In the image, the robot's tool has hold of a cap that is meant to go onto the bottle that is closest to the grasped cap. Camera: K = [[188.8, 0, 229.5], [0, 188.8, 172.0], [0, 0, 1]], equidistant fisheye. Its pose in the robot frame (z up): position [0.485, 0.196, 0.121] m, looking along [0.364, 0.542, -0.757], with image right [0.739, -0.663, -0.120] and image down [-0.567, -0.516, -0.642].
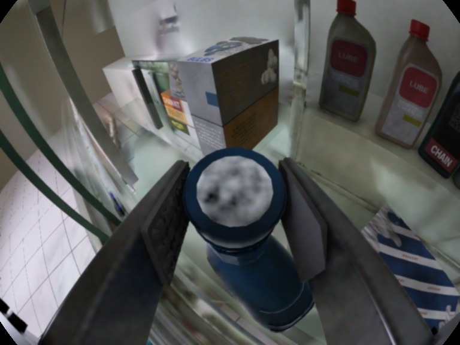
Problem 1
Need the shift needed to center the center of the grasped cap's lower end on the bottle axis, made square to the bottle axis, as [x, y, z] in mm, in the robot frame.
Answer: [-2.2, -2.3, 0.0]
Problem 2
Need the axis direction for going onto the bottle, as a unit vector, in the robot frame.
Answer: [0.00, 0.00, -1.00]
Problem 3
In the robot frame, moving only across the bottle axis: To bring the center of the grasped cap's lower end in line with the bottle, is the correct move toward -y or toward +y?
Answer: -y
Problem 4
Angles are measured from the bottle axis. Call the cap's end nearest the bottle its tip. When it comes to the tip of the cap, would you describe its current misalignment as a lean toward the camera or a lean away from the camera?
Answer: Away
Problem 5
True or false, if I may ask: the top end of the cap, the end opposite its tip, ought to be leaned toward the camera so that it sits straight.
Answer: False
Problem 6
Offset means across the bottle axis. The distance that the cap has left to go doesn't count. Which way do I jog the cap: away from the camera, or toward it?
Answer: toward
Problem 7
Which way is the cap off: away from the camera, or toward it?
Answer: away
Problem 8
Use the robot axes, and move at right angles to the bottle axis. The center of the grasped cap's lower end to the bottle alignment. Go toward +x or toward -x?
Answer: -x
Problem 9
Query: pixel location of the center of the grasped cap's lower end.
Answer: [234, 208]
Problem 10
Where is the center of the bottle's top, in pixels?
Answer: [236, 223]
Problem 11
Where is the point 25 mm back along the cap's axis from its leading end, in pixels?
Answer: [234, 188]
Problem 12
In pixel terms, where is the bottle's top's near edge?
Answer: [243, 255]
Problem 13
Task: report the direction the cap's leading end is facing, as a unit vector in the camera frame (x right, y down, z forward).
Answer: [0.02, 0.46, 0.89]
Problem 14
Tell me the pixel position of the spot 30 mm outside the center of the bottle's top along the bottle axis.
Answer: [229, 190]
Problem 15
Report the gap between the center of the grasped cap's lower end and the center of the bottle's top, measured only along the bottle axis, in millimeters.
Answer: 9.7 mm
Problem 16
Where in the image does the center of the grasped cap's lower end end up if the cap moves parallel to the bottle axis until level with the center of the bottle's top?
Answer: [236, 217]
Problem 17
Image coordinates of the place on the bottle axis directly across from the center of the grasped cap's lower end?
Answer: [234, 214]
